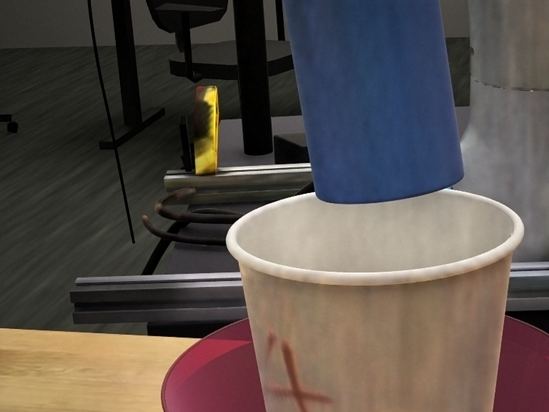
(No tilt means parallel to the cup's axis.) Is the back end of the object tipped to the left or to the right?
left
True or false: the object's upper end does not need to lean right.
false
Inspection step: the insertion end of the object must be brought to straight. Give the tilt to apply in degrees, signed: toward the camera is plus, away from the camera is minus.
-5°
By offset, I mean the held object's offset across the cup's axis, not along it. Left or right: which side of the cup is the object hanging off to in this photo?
right
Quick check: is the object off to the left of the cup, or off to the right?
It's off to the right.
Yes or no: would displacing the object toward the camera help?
No
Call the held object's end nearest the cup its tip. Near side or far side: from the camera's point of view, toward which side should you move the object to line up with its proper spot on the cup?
Far side
